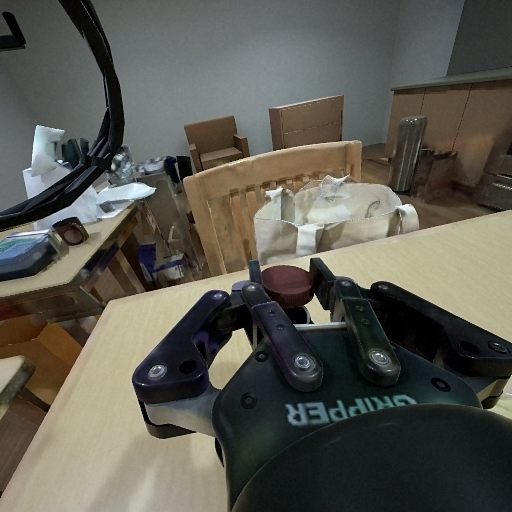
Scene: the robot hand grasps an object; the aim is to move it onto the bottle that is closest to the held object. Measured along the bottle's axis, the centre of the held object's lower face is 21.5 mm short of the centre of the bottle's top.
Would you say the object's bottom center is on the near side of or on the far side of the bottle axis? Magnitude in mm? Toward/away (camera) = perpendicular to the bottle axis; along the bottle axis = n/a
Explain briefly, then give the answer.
Bottom at (285, 290), bottle at (286, 316)
Gap along the axis ≈ 21.5 mm
Pushed straight on, it lands at (287, 309)
Its miss has a component of 6.4 px to the far side
Scale that way ≈ 1.01 px/mm
Offset = 6.4 / 1.01 = 6.3 mm
=> Far side, 6.3 mm

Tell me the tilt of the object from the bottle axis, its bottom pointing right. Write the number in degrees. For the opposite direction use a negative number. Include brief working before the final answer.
Bottom at (285, 290)
10 mm back along its center line: (285, 278)
If it were straight, that would be at (284, 280)
The difference has a component of 2.0 px right
At about 1.4 px/mm, that's 2.0 / 1.4 = 1.4 mm
Its upper end leans asin(1.4 / 10) = 8° that way, so its bottom points left
=> -8

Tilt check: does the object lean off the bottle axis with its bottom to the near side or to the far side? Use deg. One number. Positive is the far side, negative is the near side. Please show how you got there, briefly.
If it were straight, the object would be seen about 46° from end-on
It's seen about 56° from end-on
Its upper end leans 56 - 46 = 10° to the far side, so its bottom points to the near side
=> -10

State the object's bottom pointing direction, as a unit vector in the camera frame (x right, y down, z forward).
[0.01, 0.90, 0.43]

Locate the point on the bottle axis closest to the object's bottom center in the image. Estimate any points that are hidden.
(284, 296)

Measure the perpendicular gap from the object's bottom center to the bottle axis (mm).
6.5 mm
